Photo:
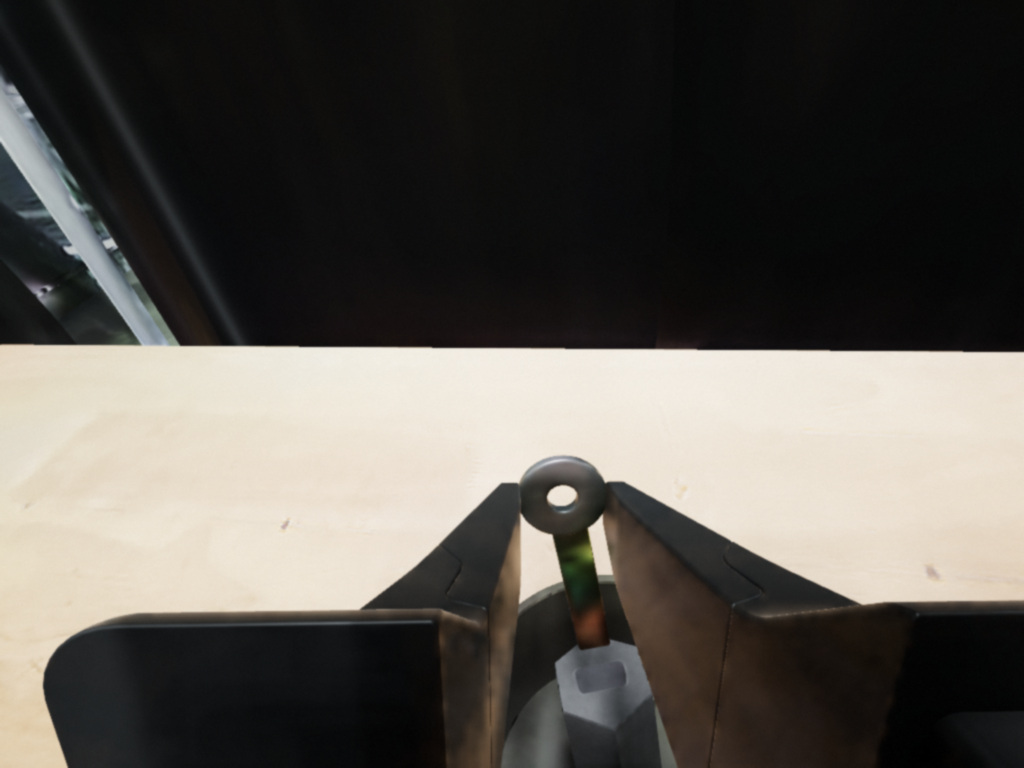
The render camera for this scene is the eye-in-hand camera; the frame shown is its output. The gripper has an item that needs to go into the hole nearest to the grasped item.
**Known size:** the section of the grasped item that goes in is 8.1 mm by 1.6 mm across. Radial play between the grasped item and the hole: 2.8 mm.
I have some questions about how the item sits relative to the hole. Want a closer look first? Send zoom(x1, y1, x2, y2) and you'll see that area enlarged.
zoom(490, 548, 710, 768)
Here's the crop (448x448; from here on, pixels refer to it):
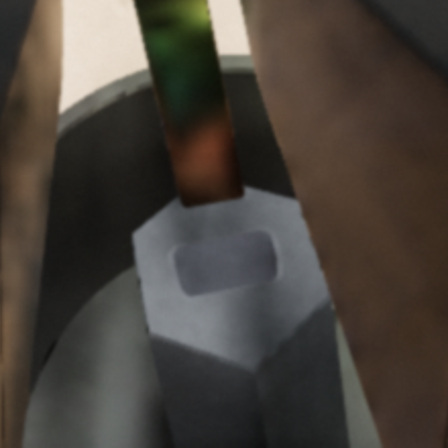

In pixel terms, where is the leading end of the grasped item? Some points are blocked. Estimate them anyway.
(213, 201)

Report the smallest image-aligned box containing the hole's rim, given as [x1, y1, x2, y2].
[173, 230, 277, 296]

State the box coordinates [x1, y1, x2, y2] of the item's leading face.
[181, 191, 245, 211]

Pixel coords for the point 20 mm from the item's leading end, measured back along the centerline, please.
(186, 78)

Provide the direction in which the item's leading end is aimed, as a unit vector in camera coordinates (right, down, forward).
[0.22, 0.91, 0.36]

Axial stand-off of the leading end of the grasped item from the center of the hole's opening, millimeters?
18.5 mm

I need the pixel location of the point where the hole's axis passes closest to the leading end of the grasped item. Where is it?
(208, 168)

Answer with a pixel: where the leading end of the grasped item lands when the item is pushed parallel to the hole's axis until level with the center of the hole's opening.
(231, 297)

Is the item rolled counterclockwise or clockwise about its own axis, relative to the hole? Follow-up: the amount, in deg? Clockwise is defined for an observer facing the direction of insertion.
clockwise, 3 degrees

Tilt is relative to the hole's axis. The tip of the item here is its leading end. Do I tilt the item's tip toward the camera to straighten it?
No.

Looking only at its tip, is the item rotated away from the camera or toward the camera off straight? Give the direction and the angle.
Toward the camera, 2°

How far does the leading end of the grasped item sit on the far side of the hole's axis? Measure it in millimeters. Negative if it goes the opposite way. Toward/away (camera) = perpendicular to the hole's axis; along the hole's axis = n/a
-4.7
